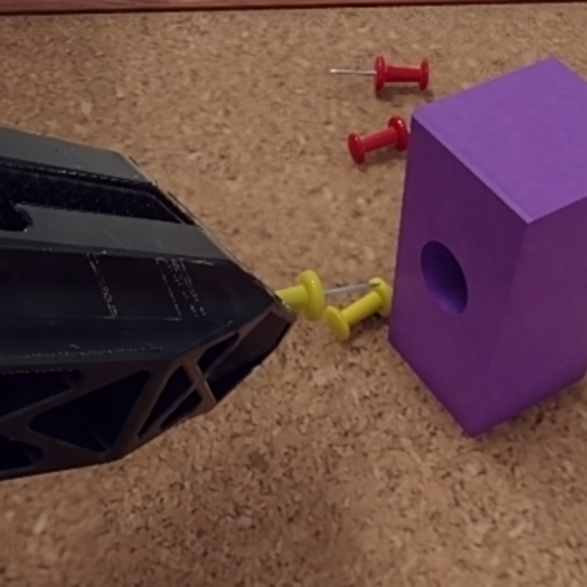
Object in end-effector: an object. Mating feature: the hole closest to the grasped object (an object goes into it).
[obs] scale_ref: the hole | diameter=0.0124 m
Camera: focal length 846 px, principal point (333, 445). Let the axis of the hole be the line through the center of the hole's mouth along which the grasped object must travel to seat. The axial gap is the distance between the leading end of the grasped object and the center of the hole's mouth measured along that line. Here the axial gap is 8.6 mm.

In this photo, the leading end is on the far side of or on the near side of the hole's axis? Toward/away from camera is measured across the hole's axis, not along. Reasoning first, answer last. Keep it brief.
Leading end at (381, 283), hole at (443, 278)
Gap along the axis ≈ 8.6 mm
Pushed straight in, it lands at (425, 263)
Its miss has a component of 10.9 px to the far side
Scale that way ≈ 3.05 px/mm
Offset = 10.9 / 3.05 = 3.6 mm
=> far side

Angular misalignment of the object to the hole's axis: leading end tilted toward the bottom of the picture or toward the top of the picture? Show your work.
Leading end at (381, 283)
10 mm back along its center line: (323, 294)
If it were straight, that would be at (328, 308)
The difference has a component of 14.4 px toward the top of the picture
At about 6.52 px/mm, that's 14.4 / 6.52 = 2.2 mm
Its rear end leans asin(2.2 / 10) = 13° that way, so its leading end points toward the bottom of the picture
=> down
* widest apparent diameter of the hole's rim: 79 px
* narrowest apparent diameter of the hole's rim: 39 px
